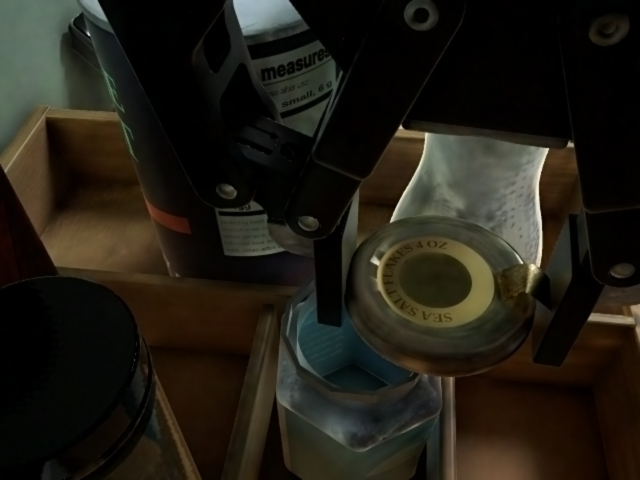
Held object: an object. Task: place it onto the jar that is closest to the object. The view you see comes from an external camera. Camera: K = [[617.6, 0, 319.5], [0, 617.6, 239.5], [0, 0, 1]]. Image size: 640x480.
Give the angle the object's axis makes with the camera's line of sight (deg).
39°
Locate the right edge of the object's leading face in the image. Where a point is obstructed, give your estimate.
(534, 308)
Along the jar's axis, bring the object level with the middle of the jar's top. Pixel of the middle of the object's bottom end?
(432, 320)
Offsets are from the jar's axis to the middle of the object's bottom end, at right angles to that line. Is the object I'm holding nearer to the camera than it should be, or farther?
It's farther than it should be.
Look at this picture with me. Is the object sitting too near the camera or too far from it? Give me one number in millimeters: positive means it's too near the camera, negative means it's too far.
-5.0 mm
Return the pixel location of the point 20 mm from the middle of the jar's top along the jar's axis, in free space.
(362, 280)
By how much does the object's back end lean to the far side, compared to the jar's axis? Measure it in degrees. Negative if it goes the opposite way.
+1
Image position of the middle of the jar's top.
(359, 324)
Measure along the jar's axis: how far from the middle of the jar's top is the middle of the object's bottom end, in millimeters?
11.7 mm
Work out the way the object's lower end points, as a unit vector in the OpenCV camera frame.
[0.02, 0.68, 0.73]
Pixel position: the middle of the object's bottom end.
(437, 295)
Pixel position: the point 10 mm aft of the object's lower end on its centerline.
(442, 271)
